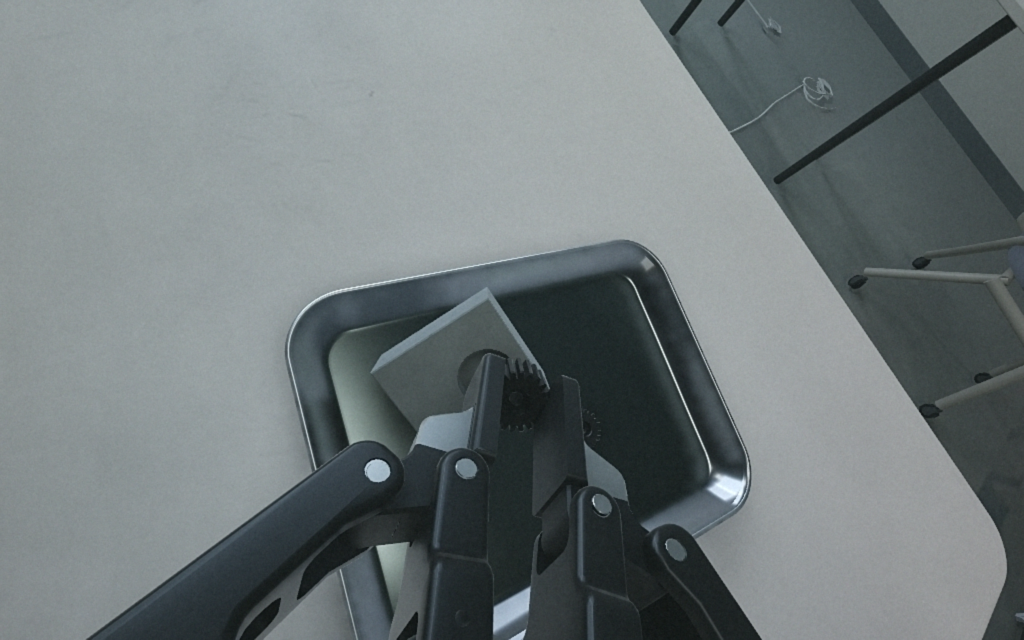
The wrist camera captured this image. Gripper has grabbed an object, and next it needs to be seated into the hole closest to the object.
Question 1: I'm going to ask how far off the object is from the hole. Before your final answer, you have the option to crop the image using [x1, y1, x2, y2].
[420, 290, 580, 450]
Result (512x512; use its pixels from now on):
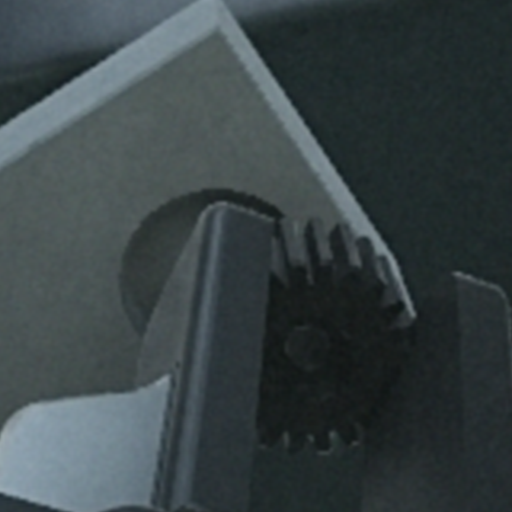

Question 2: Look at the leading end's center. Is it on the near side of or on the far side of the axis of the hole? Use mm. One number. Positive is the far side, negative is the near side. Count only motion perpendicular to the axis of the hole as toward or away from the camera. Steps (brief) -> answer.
Leading end at (300, 308), hole at (216, 280)
Gap along the axis ≈ 22.0 mm
Pushed straight in, it lands at (286, 235)
Its miss has a component of 37.1 px to the near side
Scale that way ≈ 7.65 px/mm
Offset = 37.1 / 7.65 = 4.8 mm
=> -4.8

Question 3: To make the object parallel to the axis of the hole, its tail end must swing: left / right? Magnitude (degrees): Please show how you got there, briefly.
Leading end at (300, 308)
10 mm back along its center line: (308, 352)
If it were straight, that would be at (307, 349)
The difference has a component of 0.9 px right
At about 9.98 px/mm, that's 0.9 / 9.98 = 0.1 mm
Its tail end leans asin(0.1 / 10) = 1° that way, so its leading end points left
=> left, 1 degree

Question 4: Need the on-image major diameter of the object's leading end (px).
204 px

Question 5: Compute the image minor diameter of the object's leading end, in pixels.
182 px

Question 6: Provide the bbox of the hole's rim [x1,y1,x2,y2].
[119, 189, 312, 368]

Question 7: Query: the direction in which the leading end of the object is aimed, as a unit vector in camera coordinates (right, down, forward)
[-0.08, -0.30, 0.95]
